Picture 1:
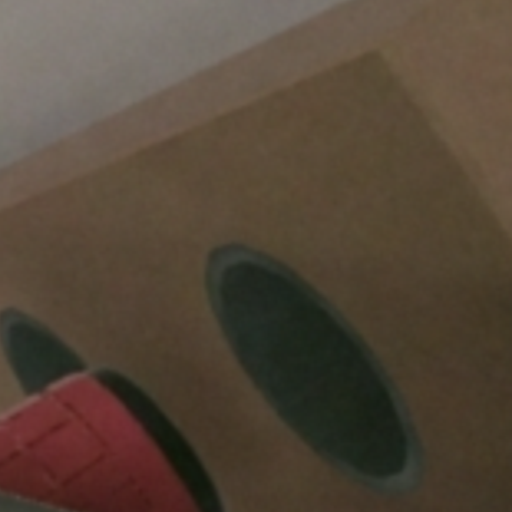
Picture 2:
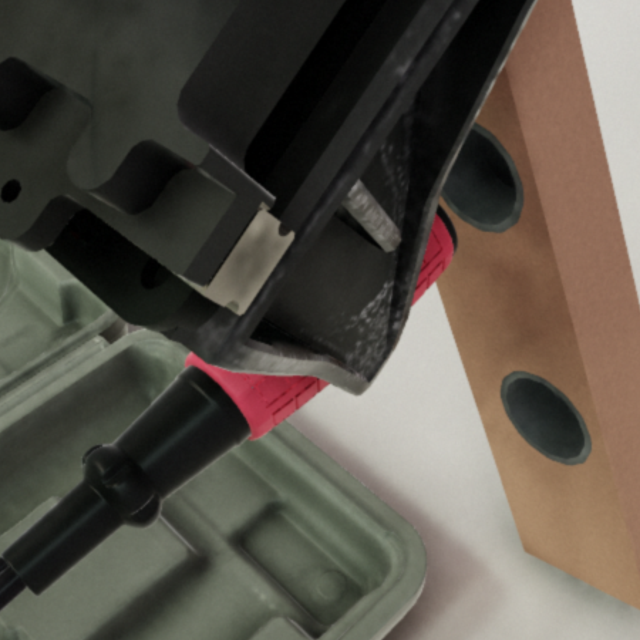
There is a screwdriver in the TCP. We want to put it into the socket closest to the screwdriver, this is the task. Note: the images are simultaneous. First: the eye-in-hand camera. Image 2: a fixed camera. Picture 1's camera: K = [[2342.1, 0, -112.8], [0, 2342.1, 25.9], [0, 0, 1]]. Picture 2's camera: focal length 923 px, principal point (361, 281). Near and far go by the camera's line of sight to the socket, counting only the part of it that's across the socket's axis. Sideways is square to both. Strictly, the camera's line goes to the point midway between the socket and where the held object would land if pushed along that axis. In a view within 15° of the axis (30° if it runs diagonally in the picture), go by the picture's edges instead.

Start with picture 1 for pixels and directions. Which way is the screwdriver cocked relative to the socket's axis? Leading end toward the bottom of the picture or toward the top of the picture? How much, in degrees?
down, 2°
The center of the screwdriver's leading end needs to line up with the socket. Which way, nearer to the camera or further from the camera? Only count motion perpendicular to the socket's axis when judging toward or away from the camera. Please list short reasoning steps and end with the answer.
Picture 1: leading end at (176, 439), socket at (310, 370)
Picture 2: leading end at (429, 217), socket at (472, 176)
Let g be the gap along the axis, d the offset away from picture 1's camera, and s the offset downward in picture 1
s ≈ -2.5 mm
In picture 1 it looks 12.5 mm out along the axis: 0.93 g + 0.37 d = 12.5
In picture 2 it looks 2.0 mm across the axis (down is positive): 0.97 d + 0.26 s = 2.0
Solving: g = 12.4 mm, d = 2.7 mm
Answer: nearer
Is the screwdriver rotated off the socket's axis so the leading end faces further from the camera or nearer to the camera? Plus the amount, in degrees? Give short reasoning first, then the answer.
Leading end at (176, 439)
10 mm back along its center line: (82, 509)
If it were straight, that would be at (87, 511)
The difference has a component of 3.8 px further from the camera
At about 3.22 px/mm, that's 3.8 / 3.22 = 1.2 mm
Its rear end leans asin(1.2 / 10) = 7° that way, so its leading end points nearer to the camera
Answer: nearer, 7°
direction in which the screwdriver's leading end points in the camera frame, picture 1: [0.81, -0.55, 0.20]
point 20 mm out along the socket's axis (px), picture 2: (403, 222)
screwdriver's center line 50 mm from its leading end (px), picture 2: (243, 379)
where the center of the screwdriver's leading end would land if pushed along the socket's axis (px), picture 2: (470, 189)
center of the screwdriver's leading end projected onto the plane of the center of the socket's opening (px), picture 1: (282, 354)
